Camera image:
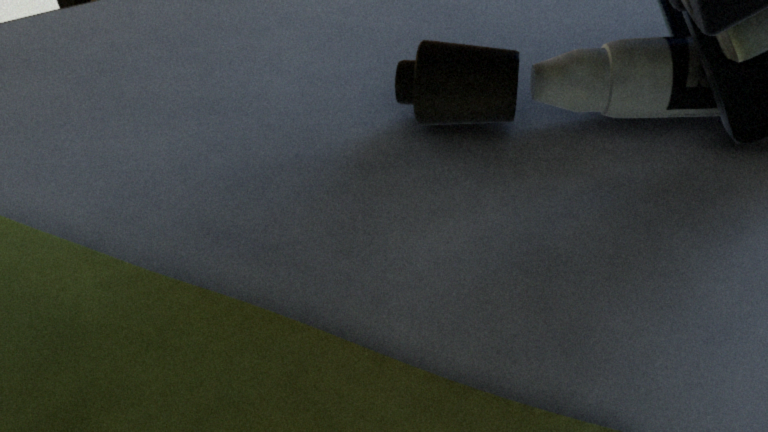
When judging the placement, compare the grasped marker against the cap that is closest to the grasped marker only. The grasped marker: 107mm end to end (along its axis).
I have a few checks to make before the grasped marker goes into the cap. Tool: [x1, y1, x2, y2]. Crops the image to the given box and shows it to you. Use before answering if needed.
[490, 0, 750, 260]
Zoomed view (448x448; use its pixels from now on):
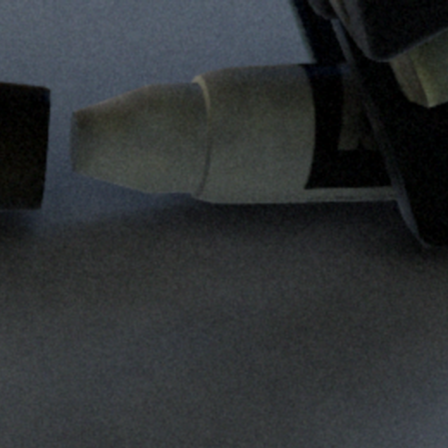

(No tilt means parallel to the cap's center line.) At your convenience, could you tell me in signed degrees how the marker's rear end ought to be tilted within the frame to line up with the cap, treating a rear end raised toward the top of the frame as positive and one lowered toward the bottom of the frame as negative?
-4°

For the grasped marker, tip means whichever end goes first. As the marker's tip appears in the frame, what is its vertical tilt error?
Tip tilted down

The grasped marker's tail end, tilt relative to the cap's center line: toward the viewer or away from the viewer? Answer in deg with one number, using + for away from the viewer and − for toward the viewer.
8

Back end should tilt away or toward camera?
toward

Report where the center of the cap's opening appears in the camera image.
[45, 149]

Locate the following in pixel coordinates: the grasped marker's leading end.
[73, 142]

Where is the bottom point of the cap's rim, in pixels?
[41, 204]

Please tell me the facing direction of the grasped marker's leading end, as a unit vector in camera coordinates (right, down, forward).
[-1.00, 0.03, 0.07]

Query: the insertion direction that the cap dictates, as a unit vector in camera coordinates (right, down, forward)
[-0.98, -0.08, 0.20]

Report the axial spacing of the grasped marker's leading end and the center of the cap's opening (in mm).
4 mm

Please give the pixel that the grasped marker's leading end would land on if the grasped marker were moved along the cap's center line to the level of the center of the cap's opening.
[46, 141]

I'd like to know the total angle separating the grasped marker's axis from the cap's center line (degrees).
9 degrees
